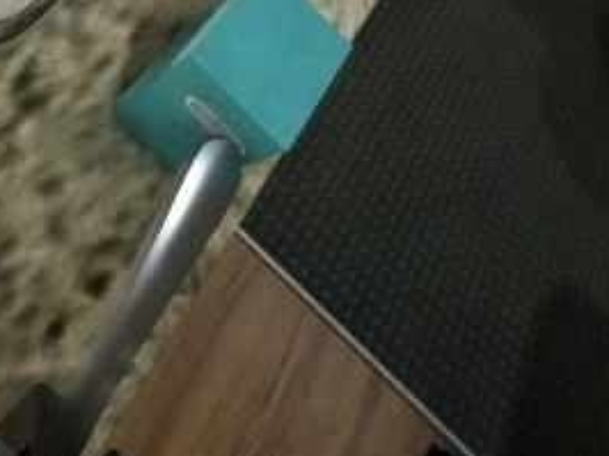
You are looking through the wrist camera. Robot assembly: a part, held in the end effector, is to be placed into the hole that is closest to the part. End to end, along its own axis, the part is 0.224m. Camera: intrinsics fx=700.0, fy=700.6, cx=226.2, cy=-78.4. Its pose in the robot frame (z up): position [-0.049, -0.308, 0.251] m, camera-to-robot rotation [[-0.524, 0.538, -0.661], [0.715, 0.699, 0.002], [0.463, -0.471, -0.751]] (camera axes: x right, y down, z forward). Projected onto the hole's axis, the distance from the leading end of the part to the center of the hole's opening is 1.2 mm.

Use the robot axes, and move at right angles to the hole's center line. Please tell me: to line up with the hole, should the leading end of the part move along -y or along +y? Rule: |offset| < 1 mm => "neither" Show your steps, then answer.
Move right ≈ -6.6 mm, along [0.00, 0.97, 0.23]
Move to the far side ≈ 0.2 mm, along [0.00, 0.23, -0.97]
y: -6.6 × 0.97 + 0.2 × 0.23 = -6.4 mm
Answer: -y
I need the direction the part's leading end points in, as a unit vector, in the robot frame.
[-0.97, 0.00, -0.24]
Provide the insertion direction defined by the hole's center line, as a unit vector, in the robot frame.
[-1.00, 0.00, 0.00]
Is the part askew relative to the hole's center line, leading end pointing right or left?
Left
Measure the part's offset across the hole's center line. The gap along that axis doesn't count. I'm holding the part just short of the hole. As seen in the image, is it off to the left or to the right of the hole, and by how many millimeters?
To the right, 6.6 mm
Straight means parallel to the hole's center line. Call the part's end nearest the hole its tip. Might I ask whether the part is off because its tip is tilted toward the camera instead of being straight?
No
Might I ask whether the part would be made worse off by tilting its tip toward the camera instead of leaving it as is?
No
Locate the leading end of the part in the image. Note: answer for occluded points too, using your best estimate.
(230, 141)
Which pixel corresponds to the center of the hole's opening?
(215, 125)
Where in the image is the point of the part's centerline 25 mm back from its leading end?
(195, 201)
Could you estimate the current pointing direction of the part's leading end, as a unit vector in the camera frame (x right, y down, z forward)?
[0.40, -0.41, 0.82]
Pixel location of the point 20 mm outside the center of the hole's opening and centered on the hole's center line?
(178, 175)
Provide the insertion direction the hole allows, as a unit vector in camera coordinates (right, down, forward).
[0.52, -0.54, 0.66]
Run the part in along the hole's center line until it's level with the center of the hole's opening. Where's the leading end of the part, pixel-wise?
(232, 138)
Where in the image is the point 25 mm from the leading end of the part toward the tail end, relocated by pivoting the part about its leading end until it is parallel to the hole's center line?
(184, 206)
